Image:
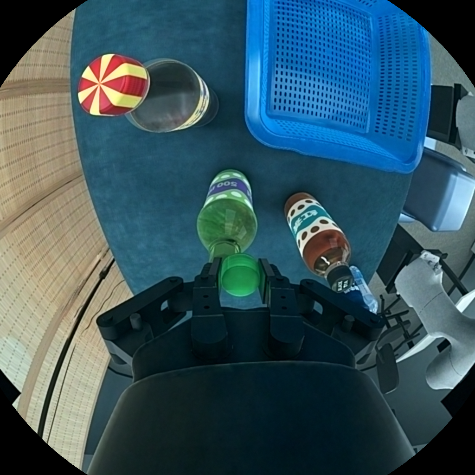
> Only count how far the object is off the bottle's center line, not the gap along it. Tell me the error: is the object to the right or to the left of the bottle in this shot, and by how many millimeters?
To the right, 14.0 millimeters
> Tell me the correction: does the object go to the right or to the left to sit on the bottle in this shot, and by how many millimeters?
To the left, 14.0 millimeters
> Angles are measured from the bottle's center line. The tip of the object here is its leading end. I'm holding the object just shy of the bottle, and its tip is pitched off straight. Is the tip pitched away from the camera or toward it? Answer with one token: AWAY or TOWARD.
AWAY
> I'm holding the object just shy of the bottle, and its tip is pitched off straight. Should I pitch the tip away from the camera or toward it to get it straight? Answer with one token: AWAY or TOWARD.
TOWARD
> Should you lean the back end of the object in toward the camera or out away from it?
away
